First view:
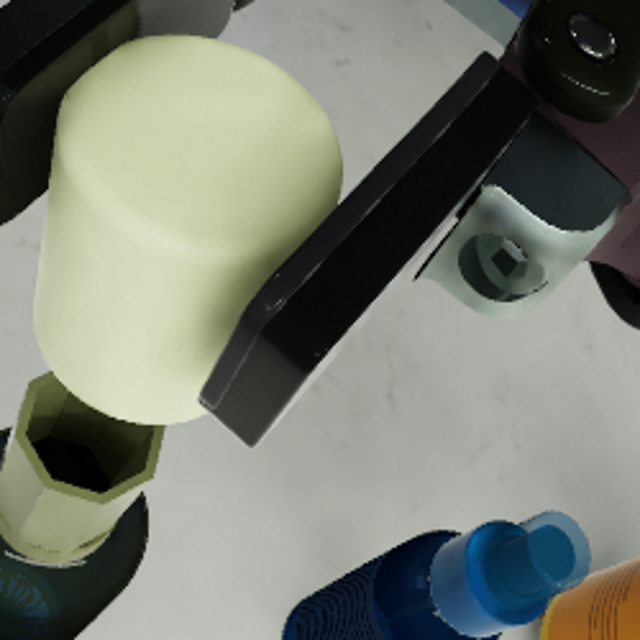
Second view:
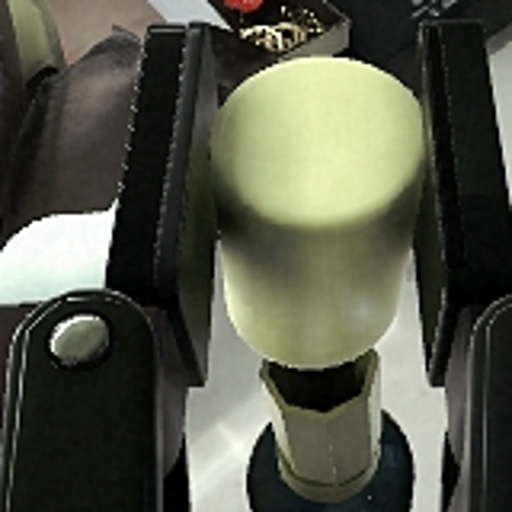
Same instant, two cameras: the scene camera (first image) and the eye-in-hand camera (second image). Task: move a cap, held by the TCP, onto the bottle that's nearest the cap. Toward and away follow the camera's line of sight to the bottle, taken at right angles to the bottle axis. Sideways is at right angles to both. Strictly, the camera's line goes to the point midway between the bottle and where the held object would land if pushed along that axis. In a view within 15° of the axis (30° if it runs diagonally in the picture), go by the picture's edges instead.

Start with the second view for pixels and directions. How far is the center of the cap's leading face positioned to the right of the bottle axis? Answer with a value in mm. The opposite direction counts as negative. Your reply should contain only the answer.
+0.7
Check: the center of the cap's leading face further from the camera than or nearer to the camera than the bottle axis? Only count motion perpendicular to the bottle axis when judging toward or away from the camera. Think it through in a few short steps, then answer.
The second view: bottom at (313, 292), bottle at (319, 365)
The first view: bottom at (144, 326), bottle at (91, 428)
Let g be the gap along the axis, d the offset away from the second view's camera, and s the offset to the right in the second view
s ≈ 0.7 mm
In the second view it looks 10.3 mm out along the axis: 0.46 g + 0.89 d = 10.3
In the first view it looks 12.7 mm out along the axis: 0.36 g - 0.92 d + 0.12 s = 12.7
Solving: g = 27.8 mm, d = -2.8 mm
Answer: Nearer
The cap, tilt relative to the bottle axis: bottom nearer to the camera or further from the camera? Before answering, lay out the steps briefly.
If it were straight, the cap would be seen about 32° from end-on
It's seen about 30° from end-on
Its rear end leans 32 - 30 = 2° nearer to the camera, so its bottom points further from the camera
Answer: Further
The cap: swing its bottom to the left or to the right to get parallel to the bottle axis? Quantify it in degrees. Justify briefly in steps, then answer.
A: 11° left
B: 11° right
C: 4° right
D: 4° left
Bottom at (313, 292)
30 mm back along its center line: (313, 163)
If it were straight, that would be at (294, 156)
The difference has a component of 17.7 px to the right
At about 8.72 px/mm, that's 17.7 / 8.72 = 2.0 mm
Its rear end leans asin(2.0 / 30) = 4° that way, so its bottom points to the left
Answer: C
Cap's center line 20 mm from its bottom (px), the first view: (183, 228)
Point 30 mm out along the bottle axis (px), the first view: (141, 340)
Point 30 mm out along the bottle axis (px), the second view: (305, 270)
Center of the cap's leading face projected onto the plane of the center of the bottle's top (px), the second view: (326, 378)
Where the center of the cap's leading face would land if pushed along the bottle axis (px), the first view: (98, 410)
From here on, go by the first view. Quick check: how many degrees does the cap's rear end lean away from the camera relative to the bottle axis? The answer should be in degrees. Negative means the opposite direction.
+3
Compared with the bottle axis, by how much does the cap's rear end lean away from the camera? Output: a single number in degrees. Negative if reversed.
+3
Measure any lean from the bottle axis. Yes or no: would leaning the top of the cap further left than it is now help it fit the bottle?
no
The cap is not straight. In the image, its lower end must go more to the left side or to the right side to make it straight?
left
